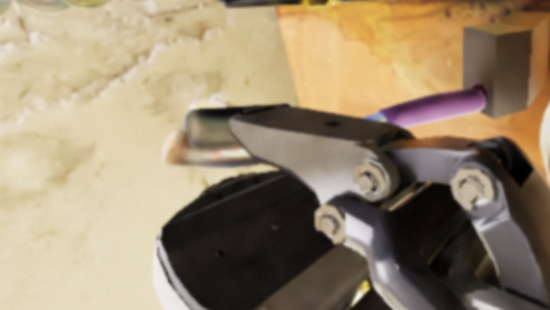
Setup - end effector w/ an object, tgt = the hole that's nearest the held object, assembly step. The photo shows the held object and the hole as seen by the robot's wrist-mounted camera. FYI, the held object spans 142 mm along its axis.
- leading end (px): (476,100)
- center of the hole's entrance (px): (479,94)
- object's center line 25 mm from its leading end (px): (445,105)
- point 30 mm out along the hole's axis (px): (432,105)
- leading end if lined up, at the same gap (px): (475,95)
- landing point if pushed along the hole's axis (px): (480,99)

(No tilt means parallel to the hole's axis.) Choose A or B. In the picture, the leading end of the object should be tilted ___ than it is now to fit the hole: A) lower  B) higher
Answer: B

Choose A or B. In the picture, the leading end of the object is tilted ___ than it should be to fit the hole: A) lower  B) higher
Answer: A

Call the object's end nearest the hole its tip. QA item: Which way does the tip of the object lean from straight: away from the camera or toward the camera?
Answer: The tip leans 17° away from the camera.

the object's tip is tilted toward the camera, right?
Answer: no
